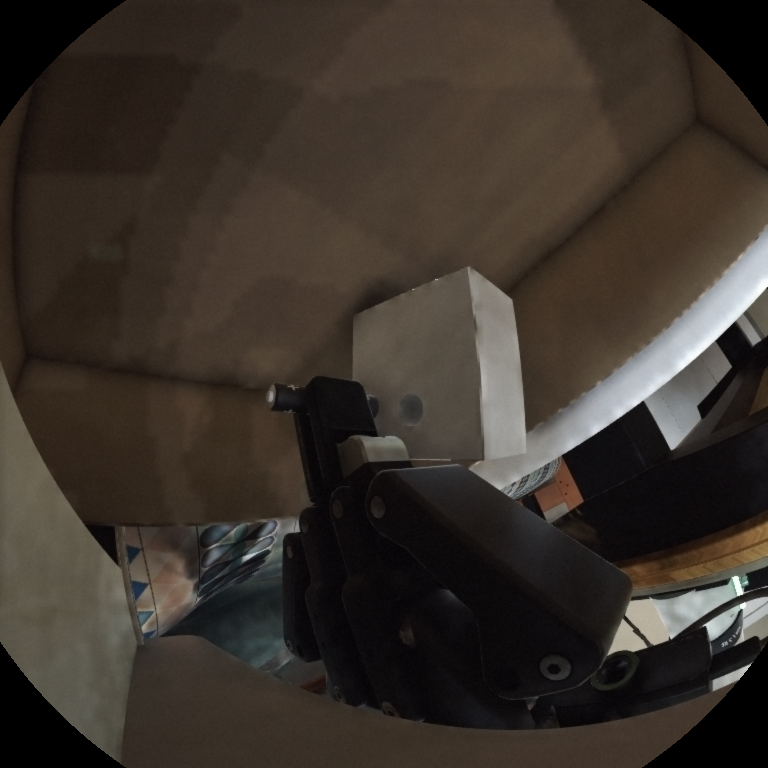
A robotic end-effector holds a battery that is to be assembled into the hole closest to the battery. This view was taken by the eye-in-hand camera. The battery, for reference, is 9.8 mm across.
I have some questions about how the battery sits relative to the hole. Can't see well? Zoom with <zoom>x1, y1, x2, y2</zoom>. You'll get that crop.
<zoom>340, 350, 450, 460</zoom>
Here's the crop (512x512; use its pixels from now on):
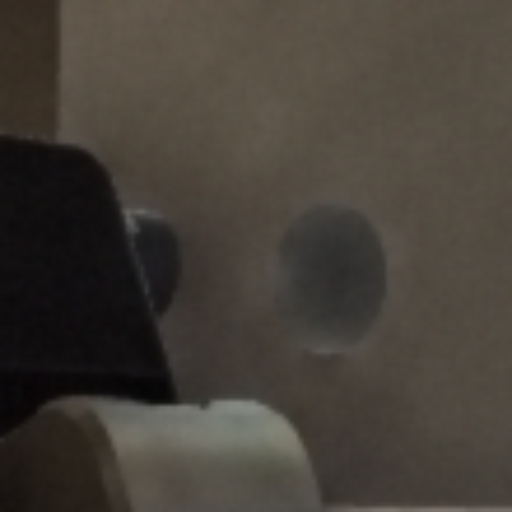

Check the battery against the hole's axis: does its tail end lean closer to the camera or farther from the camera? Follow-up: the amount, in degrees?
5° farther

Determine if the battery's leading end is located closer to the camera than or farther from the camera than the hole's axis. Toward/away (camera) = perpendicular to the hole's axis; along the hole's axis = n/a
Farther

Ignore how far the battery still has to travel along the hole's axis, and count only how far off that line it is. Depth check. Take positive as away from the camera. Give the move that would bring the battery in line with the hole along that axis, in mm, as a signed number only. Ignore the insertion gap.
-9.4
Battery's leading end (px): (151, 269)
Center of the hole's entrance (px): (327, 278)
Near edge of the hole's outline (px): (386, 283)
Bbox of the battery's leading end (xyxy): [118, 213, 186, 326]
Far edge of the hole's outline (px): (273, 274)
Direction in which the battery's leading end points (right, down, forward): [0.77, 0.13, 0.62]
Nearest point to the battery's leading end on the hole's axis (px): (228, 269)
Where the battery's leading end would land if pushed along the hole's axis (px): (251, 278)
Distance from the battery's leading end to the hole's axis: 0.94 cm
